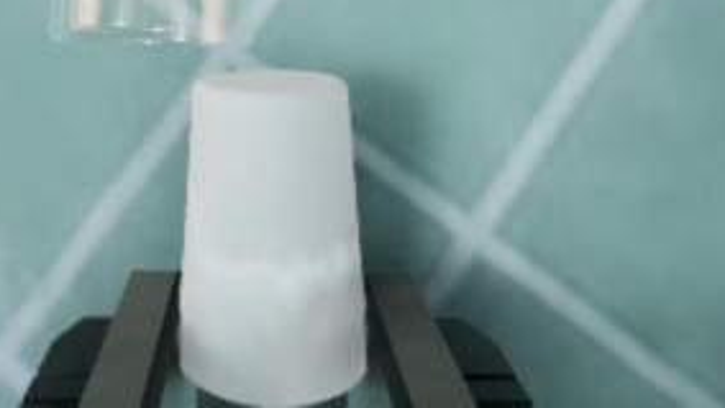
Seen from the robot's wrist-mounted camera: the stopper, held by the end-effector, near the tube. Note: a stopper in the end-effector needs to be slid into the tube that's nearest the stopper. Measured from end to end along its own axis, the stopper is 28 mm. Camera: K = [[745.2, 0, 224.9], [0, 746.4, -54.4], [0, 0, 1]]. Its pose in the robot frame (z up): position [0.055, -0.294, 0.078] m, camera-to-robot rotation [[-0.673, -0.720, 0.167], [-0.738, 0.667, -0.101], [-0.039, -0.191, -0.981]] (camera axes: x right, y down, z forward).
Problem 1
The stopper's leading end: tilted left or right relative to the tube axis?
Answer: left
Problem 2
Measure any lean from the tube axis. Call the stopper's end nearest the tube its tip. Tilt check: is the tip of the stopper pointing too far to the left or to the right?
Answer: left
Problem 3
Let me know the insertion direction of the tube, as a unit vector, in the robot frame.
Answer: [0.72, -0.69, 0.00]
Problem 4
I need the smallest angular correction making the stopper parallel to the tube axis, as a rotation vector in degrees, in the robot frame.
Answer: [7, 7, -1]
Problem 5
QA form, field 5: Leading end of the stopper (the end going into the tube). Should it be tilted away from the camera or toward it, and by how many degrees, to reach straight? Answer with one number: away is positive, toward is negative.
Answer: 9.6°
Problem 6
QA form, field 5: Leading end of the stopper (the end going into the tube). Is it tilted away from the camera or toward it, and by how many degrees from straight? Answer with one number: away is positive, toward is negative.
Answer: -9.6°
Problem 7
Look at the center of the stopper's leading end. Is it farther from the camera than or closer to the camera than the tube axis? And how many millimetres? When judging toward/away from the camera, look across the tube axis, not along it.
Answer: Hard to tell from this view: somewhere between 2.0 mm farther and 12.0 mm farther. A closer look or another angle would help.
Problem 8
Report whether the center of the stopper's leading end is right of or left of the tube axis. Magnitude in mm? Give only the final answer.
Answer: 11.9 mm right
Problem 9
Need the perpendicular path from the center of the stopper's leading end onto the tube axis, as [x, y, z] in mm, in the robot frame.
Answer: [8.1, 8.4, 5.3]
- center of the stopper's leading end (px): (270, 79)
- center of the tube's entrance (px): (152, 41)
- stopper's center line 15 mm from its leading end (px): (271, 225)
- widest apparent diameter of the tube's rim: 186 px
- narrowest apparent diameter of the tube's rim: 12 px
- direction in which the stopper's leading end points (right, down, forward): [-0.01, -1.00, 0.02]
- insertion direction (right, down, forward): [0.03, -0.98, 0.19]
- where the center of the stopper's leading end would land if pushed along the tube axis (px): (270, 47)
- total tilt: 9.8°
